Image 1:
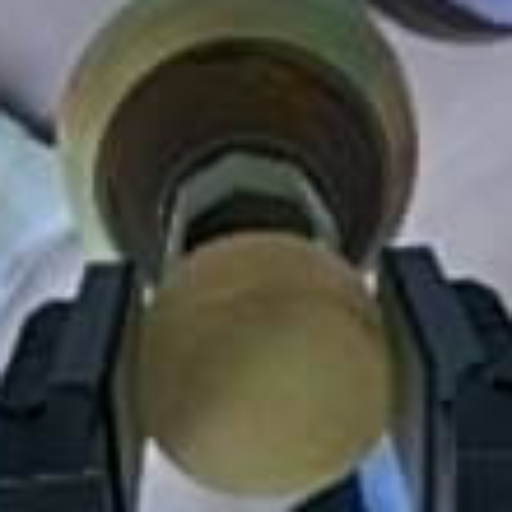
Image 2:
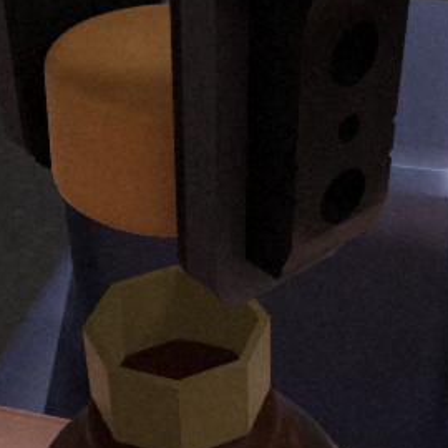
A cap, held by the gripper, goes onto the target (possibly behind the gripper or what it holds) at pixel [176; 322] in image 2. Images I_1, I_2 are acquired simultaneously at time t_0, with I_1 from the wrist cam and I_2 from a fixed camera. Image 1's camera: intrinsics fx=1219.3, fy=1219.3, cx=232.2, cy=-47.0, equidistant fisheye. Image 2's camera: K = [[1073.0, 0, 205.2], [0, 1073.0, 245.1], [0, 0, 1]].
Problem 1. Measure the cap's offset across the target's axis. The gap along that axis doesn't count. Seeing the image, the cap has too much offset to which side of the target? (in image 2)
The right
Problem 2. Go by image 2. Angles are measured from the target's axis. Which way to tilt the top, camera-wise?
Toward the camera.
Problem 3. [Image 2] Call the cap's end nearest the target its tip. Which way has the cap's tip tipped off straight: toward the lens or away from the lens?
Toward the lens, by 2°.
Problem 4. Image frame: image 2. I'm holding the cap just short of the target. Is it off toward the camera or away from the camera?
It's off away from the camera.
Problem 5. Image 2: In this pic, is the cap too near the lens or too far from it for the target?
Too far
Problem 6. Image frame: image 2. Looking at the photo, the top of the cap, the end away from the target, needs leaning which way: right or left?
left
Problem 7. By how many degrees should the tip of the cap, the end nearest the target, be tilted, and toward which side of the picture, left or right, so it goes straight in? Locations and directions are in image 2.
2° to the right
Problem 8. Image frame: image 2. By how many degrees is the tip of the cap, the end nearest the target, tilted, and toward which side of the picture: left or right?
2° to the left
